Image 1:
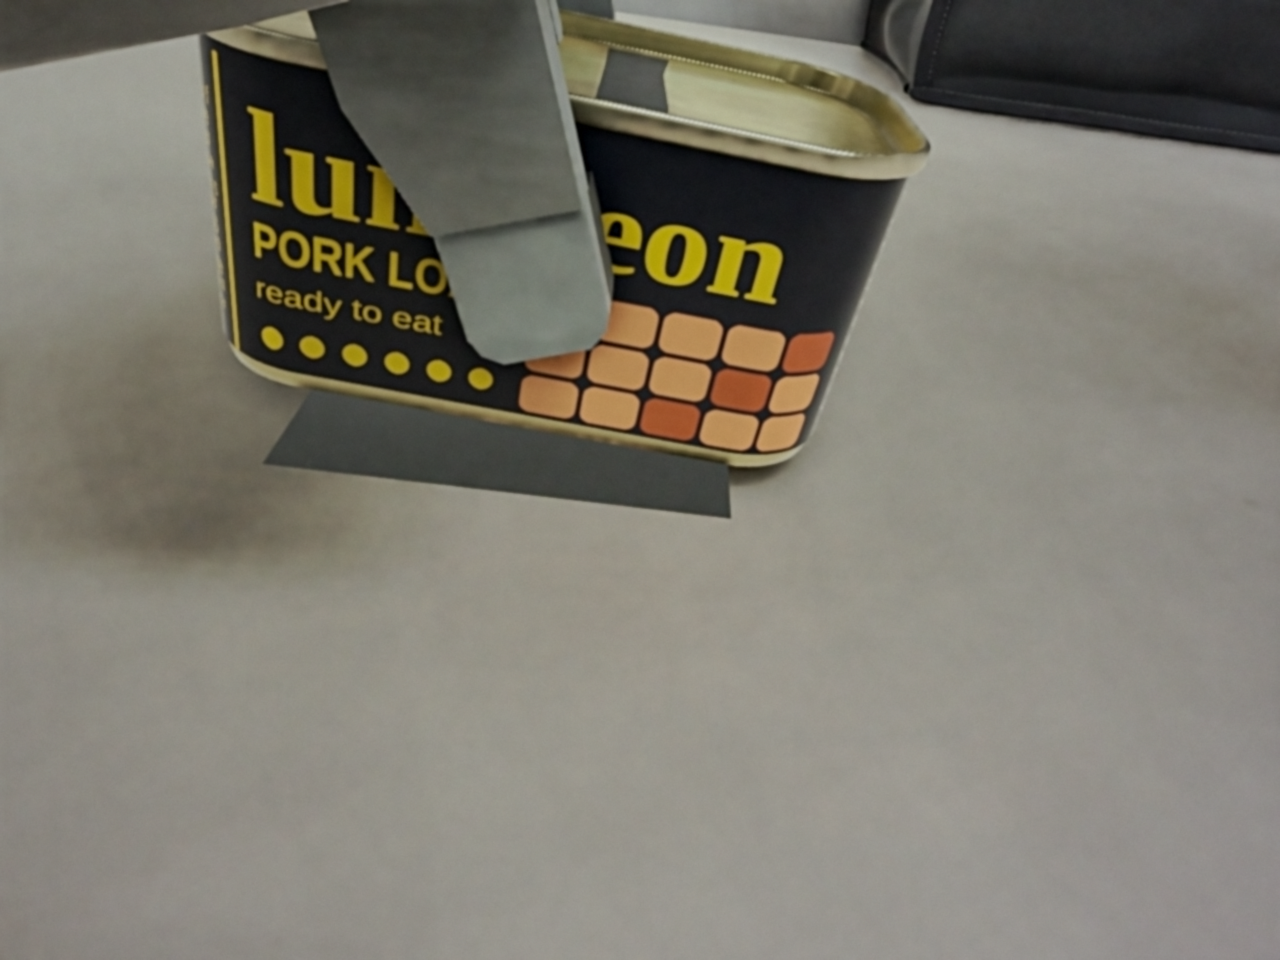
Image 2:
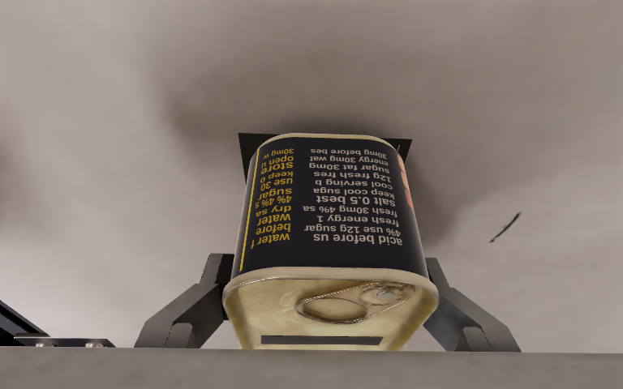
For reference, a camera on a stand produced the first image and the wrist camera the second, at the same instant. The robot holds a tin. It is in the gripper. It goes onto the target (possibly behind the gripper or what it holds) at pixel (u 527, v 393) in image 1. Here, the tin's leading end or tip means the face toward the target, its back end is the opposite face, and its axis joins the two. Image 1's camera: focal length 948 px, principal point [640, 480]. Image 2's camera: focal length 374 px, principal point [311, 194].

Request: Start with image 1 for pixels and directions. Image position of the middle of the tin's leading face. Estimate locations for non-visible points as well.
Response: [534, 357]
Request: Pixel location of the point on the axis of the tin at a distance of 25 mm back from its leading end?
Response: [554, 218]
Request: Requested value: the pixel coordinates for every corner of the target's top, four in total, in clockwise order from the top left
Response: [372, 295], [721, 342], [734, 524], [259, 463]
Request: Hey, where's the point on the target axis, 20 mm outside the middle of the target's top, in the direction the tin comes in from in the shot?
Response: [534, 288]
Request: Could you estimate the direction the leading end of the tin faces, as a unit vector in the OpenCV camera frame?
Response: [-0.19, 0.81, 0.56]
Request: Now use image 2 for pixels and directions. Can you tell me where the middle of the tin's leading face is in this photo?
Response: [320, 215]
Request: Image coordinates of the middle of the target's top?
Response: [319, 200]
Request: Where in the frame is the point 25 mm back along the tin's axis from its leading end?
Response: [321, 271]
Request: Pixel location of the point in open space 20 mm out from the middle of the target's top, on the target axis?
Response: [320, 240]
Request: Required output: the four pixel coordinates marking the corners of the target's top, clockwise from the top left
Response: [237, 131], [413, 138], [377, 248], [252, 245]
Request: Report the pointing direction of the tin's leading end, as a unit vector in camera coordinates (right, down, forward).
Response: [0.00, -0.80, 0.60]
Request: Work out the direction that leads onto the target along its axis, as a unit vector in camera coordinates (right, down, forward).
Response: [0.00, -0.76, 0.65]
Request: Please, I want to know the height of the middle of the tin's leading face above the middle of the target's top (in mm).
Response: 7.0
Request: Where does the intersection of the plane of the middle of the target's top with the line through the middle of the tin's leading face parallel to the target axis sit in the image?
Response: [320, 201]
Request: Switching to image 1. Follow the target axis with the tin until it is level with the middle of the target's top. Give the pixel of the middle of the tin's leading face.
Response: [531, 393]
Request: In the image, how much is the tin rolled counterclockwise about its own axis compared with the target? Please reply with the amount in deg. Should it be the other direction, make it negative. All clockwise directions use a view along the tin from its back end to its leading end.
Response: 0
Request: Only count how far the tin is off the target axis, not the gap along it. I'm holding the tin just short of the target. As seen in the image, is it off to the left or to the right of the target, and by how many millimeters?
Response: To the right, 0.7 mm
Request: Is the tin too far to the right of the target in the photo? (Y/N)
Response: Y
